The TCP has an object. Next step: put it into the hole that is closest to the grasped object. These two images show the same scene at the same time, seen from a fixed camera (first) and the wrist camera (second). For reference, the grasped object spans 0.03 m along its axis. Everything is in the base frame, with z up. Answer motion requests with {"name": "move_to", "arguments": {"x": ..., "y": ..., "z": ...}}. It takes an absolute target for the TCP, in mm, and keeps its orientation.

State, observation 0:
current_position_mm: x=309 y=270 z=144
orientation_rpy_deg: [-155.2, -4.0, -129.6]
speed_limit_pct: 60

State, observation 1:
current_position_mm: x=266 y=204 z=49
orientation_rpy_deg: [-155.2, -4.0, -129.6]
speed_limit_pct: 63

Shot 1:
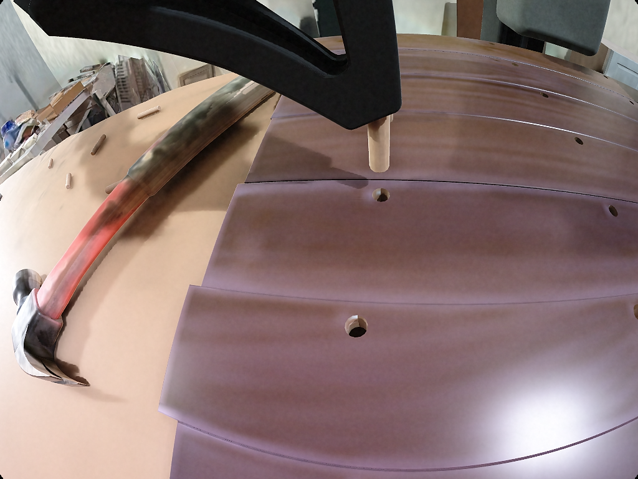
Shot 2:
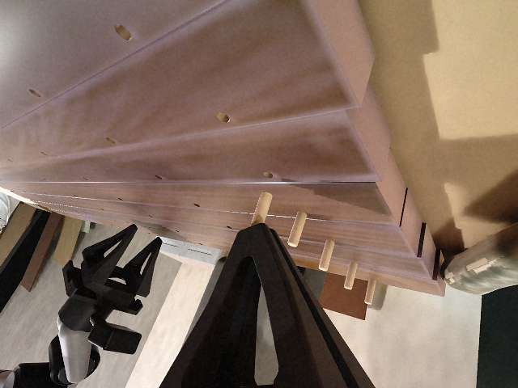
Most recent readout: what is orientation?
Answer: [-155.2, -4.0, -129.6]
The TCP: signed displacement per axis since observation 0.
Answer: x=-43 y=-66 z=-95
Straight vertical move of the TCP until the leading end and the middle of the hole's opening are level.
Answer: {"name": "move_to", "arguments": {"x": 266, "y": 204, "z": 41}}
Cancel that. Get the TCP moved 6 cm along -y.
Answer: {"name": "move_to", "arguments": {"x": 266, "y": 144, "z": 49}}
